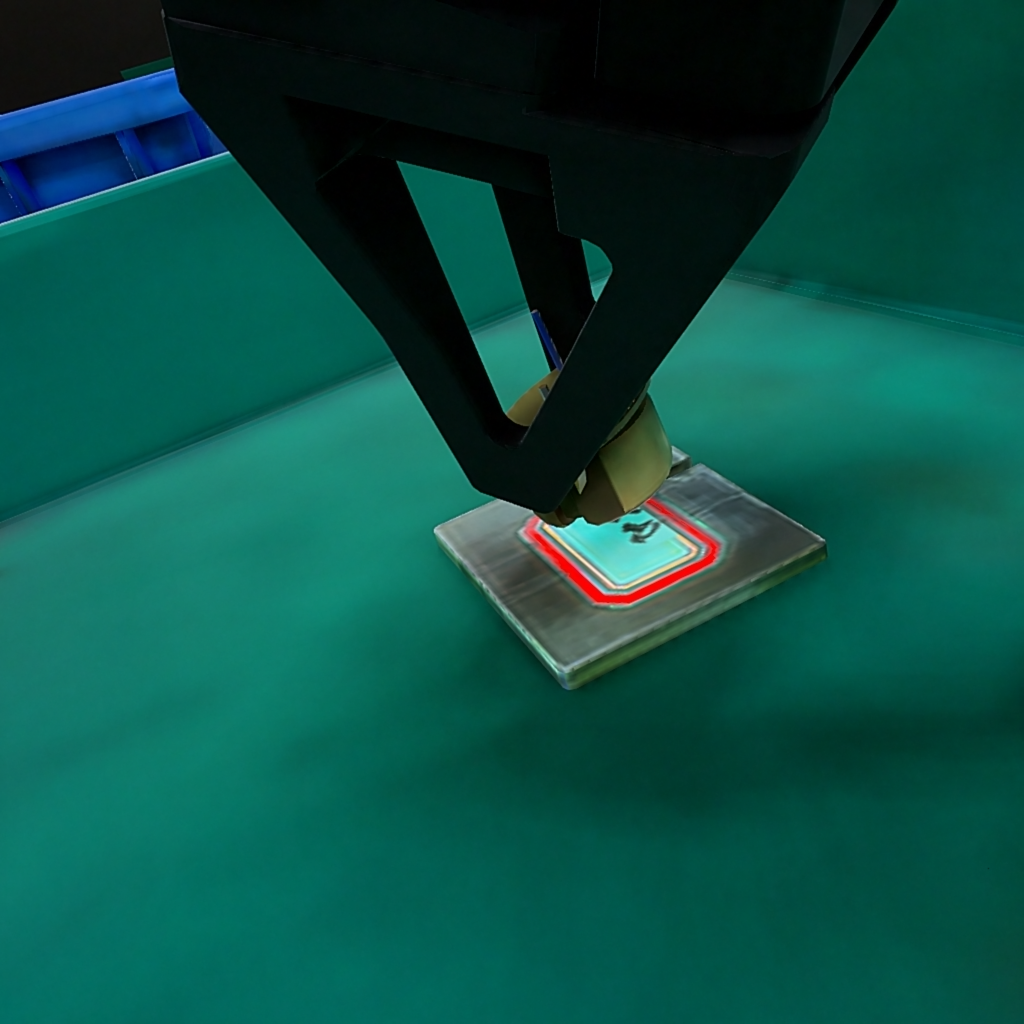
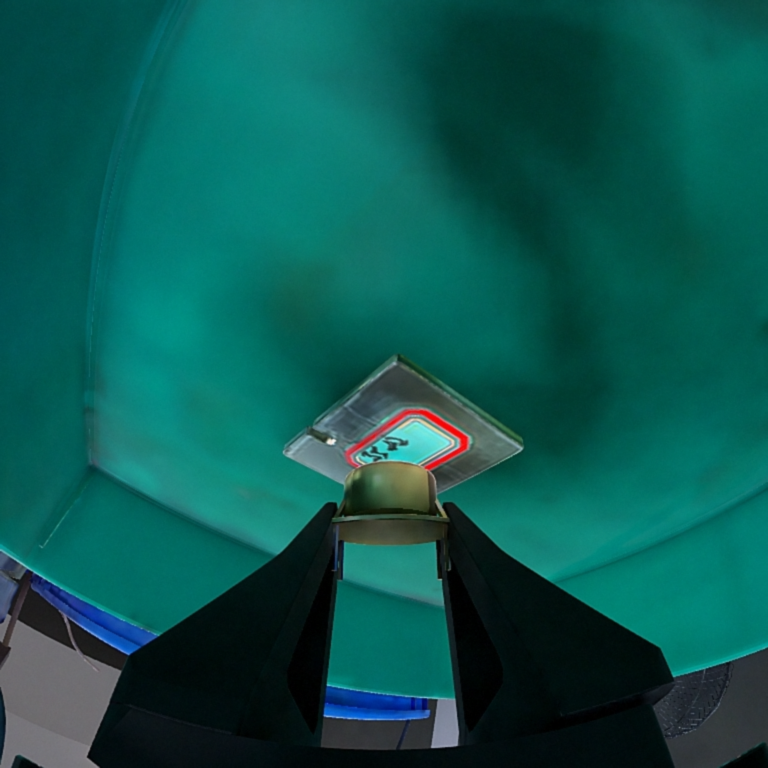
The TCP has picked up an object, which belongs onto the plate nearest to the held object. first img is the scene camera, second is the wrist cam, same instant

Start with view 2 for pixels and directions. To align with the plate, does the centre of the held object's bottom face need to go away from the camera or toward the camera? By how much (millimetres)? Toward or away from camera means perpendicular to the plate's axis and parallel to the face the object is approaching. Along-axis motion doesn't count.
Toward, 0.2 mm

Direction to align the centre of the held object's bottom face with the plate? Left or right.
Right

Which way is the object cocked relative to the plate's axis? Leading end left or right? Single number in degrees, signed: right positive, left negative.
-7

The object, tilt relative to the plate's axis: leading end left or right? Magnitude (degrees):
Left, 7°

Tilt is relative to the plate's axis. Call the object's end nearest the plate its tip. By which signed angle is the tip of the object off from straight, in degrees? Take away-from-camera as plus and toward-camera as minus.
-8°
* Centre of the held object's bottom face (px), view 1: (605, 488)
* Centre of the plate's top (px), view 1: (613, 529)
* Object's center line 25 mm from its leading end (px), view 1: (549, 369)
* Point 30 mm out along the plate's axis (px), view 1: (577, 378)
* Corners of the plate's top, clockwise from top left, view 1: (429, 526), (647, 428), (841, 534), (562, 678)
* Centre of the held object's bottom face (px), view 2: (389, 476)
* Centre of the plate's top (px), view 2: (396, 454)
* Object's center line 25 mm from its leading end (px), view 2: (390, 560)
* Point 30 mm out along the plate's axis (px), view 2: (384, 545)
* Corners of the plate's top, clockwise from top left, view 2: (280, 455), (389, 355), (527, 448), (400, 512)
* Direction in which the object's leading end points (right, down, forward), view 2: [0.00, -0.80, 0.60]
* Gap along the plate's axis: 8.1 mm
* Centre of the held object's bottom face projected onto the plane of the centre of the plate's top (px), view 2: (392, 453)
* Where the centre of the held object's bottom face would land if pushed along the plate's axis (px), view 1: (614, 526)

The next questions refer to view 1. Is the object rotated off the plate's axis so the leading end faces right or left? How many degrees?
Right, 10°
